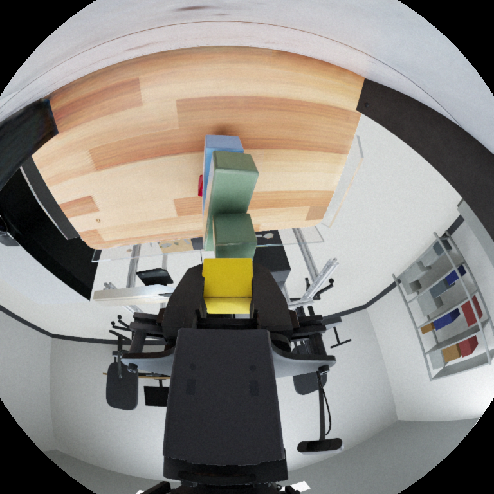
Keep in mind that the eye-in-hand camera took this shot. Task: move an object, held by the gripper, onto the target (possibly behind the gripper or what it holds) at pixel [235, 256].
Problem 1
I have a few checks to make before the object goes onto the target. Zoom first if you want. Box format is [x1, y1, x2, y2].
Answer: [160, 220, 270, 330]
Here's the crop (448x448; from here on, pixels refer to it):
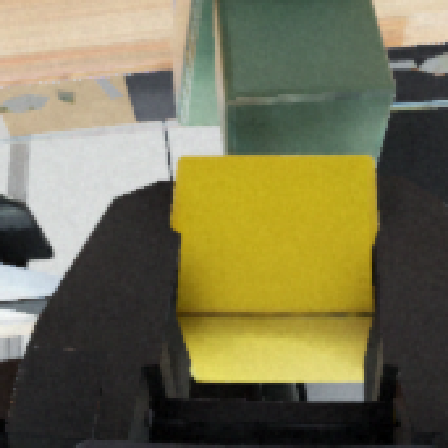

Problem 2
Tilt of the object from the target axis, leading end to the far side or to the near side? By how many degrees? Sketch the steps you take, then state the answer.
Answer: Leading end at (279, 202)
20 mm back along its center line: (277, 315)
If it were straight, that would be at (296, 314)
The difference has a component of 1.3 px to the near side
At about 2.48 px/mm, that's 1.3 / 2.48 = 0.5 mm
Its rear end leans asin(0.5 / 20) = 1° that way, so its leading end points to the far side
=> Far side, 1 deg

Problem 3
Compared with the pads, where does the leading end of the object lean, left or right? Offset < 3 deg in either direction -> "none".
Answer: none

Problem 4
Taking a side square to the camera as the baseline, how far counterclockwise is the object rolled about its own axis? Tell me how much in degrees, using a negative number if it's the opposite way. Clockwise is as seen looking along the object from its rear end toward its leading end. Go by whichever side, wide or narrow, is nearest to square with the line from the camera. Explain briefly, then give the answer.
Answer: Across its leading end, its midline runs from (189, 202) to (371, 202)
Square to the camera, that would run from (188, 199) to (370, 204)
So it's rolled about 3° counterclockwise
=> 3

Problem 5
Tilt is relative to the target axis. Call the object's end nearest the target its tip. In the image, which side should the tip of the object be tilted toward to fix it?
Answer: Left

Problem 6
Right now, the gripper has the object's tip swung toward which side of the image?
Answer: Right

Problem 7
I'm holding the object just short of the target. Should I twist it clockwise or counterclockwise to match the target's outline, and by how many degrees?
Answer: Clockwise, 5 degrees.

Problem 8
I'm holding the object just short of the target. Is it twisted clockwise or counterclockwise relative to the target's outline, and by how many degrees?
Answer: Counterclockwise, 5 degrees.

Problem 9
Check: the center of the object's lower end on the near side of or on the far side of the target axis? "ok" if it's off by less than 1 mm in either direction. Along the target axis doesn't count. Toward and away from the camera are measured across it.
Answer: Near side

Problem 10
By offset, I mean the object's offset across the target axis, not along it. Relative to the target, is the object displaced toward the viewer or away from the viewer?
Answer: Toward the viewer
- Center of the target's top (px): (306, 147)
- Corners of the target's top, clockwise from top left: (224, 100), (399, 89), (374, 185), (226, 197)
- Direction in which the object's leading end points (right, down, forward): [-0.03, -0.79, 0.61]
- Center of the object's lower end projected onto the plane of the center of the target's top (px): (271, 140)
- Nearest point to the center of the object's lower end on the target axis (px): (316, 208)
